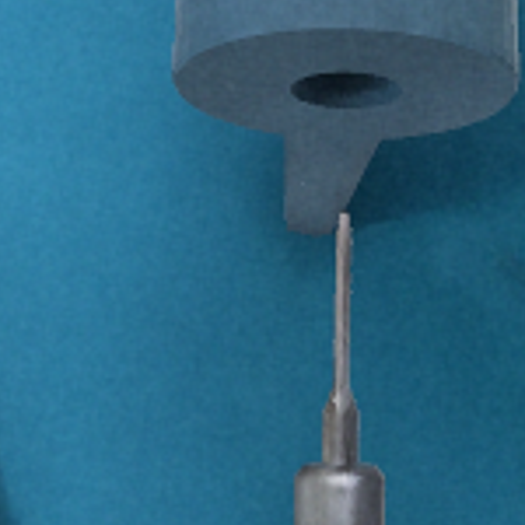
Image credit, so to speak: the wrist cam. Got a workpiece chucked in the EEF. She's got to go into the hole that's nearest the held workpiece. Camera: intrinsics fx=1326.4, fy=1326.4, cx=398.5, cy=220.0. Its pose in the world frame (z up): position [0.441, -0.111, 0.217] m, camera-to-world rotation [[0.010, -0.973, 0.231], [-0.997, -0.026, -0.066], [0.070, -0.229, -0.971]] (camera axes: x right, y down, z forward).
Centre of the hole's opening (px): [346, 91]
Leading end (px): [344, 210]
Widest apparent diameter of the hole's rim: 113 px
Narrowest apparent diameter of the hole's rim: 36 px
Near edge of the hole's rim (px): [346, 71]
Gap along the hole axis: 14.3 mm
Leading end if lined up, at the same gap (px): [344, 218]
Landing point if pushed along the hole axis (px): [346, 81]
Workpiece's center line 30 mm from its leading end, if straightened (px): [340, 503]
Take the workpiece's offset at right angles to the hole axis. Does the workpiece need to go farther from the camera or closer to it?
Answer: Farther from the camera, by 3.2 mm.
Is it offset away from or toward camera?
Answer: Toward
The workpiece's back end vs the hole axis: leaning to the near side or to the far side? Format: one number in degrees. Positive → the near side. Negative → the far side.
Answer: -8
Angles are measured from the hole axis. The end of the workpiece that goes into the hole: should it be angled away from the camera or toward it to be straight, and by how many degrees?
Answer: Away from the camera, 8°
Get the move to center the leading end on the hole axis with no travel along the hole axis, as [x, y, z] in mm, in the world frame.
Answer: [0.0, -0.1, -3.2]
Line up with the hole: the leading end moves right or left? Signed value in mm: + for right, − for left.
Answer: 0.0
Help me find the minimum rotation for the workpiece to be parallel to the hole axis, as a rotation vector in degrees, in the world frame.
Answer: [0, 8, 0]
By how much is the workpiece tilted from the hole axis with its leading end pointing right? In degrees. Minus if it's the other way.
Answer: 0
